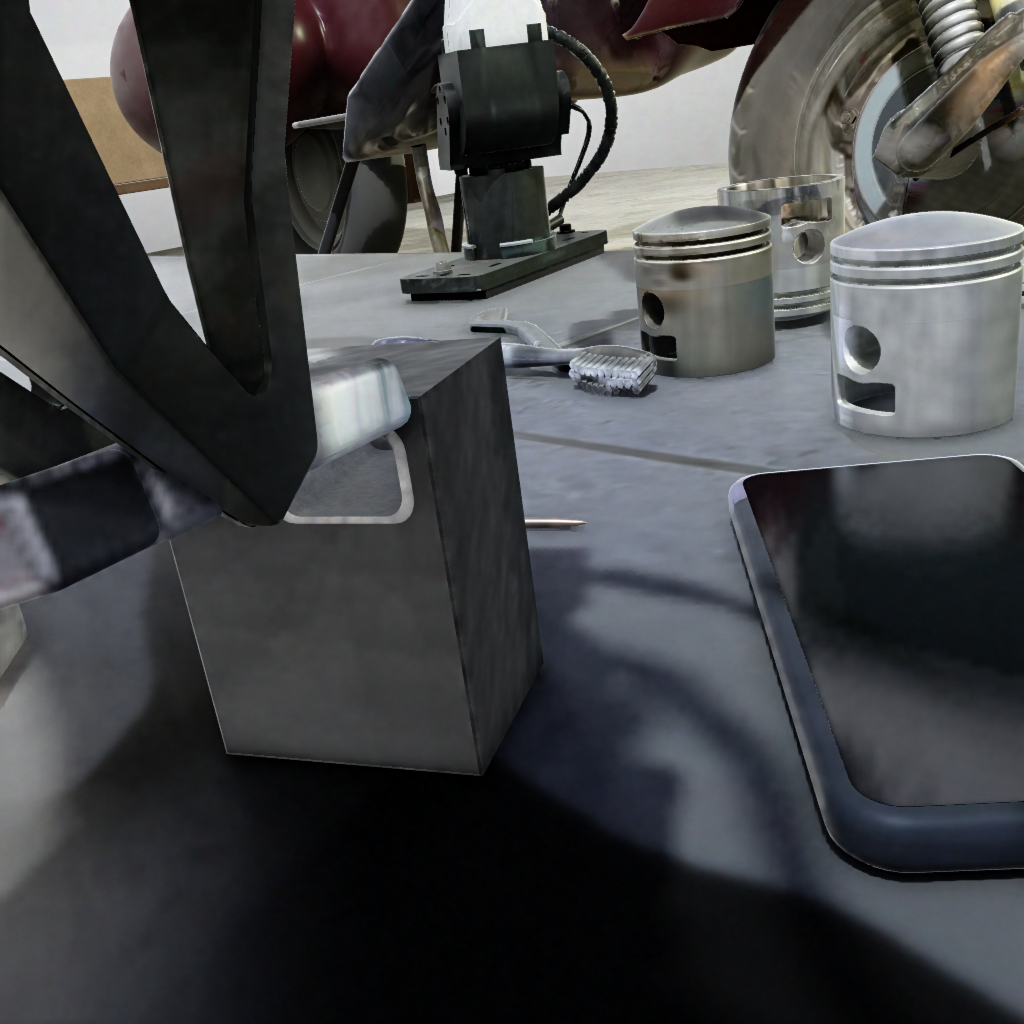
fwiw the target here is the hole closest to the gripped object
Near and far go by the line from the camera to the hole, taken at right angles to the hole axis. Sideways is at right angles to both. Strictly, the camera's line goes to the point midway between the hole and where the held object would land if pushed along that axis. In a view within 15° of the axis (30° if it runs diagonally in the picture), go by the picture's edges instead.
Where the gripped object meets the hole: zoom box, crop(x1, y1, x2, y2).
crop(50, 140, 650, 740)
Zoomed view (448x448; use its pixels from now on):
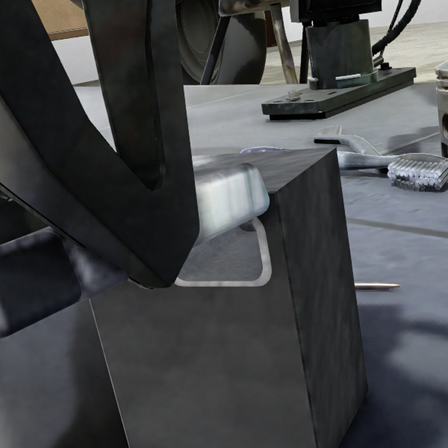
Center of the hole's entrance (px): [212, 250]
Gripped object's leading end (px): [229, 196]
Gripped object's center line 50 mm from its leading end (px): [80, 256]
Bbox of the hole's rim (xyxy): [160, 217, 265, 281]
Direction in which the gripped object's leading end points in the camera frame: [0.31, -0.28, 0.91]
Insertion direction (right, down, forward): [0.30, -0.38, 0.88]
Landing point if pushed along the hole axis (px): [236, 192]
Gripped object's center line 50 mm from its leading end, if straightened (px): [86, 291]
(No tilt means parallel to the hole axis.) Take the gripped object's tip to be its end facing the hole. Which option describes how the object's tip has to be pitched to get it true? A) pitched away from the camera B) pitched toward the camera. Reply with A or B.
B
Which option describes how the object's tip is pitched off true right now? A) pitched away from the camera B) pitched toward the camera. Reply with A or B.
A
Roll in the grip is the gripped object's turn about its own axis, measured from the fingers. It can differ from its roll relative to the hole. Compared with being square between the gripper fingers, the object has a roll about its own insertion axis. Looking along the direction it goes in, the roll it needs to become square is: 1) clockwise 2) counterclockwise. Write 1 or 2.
1
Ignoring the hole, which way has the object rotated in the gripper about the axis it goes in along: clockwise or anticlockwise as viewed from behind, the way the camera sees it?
anticlockwise
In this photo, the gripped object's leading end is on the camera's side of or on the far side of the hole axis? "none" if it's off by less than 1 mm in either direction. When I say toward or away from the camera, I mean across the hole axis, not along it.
Camera's side
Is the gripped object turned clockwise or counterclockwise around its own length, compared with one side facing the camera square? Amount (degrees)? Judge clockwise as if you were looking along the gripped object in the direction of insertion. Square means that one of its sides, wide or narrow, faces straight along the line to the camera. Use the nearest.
Clockwise, 2°
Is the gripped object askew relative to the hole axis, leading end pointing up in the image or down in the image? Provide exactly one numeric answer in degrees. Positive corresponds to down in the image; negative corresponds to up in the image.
5
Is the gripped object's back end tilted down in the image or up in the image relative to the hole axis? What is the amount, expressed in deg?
Up, 5°
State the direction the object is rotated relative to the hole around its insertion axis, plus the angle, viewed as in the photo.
counterclockwise, 15°
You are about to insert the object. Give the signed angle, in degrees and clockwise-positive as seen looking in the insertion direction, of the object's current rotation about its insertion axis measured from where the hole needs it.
-15°
